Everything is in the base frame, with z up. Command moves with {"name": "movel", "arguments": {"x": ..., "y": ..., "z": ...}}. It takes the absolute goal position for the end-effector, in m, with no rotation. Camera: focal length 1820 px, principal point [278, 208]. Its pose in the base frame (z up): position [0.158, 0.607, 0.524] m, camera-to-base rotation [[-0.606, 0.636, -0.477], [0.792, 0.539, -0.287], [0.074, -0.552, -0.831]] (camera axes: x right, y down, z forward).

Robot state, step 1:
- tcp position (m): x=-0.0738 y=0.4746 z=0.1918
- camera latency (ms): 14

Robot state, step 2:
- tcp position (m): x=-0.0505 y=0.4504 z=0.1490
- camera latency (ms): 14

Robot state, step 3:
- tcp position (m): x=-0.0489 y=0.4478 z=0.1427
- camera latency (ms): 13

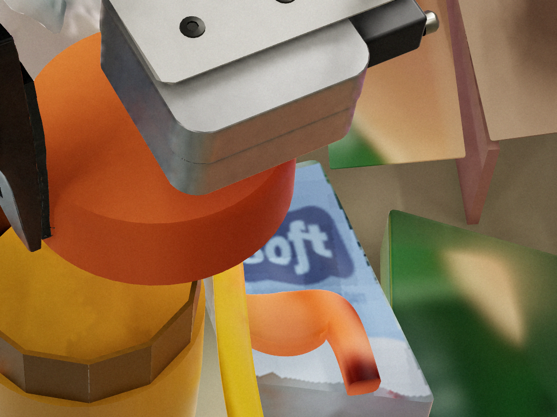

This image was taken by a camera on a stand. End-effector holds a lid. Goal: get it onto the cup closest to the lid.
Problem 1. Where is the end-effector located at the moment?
x=-0.0489 y=0.4478 z=0.1427

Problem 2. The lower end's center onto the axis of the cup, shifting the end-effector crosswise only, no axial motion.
{"name": "movel", "arguments": {"x": -0.0253, "y": 0.4420, "z": 0.1427}}

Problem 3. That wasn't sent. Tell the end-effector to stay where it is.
{"name": "movel", "arguments": {"x": -0.0489, "y": 0.4478, "z": 0.1427}}

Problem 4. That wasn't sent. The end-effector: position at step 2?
x=-0.0505 y=0.4504 z=0.1490
